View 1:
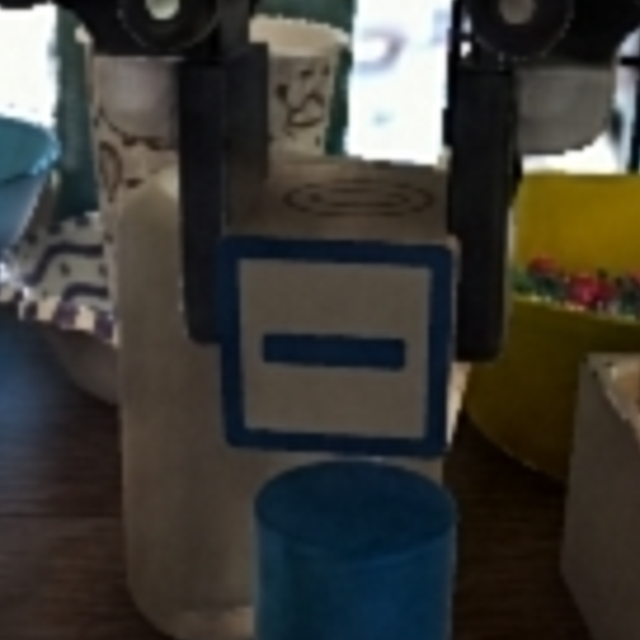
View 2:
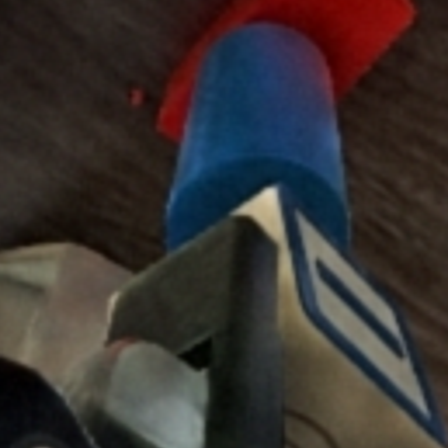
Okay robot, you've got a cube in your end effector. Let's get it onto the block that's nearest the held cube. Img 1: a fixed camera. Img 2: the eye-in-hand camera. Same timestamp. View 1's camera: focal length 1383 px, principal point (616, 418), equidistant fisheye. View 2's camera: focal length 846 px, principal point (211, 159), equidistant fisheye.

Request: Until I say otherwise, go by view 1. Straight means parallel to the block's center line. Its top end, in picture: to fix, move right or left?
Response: right
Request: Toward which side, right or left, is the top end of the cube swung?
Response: left
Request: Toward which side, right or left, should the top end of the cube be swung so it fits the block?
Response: right
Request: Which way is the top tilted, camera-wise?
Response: Toward the camera.
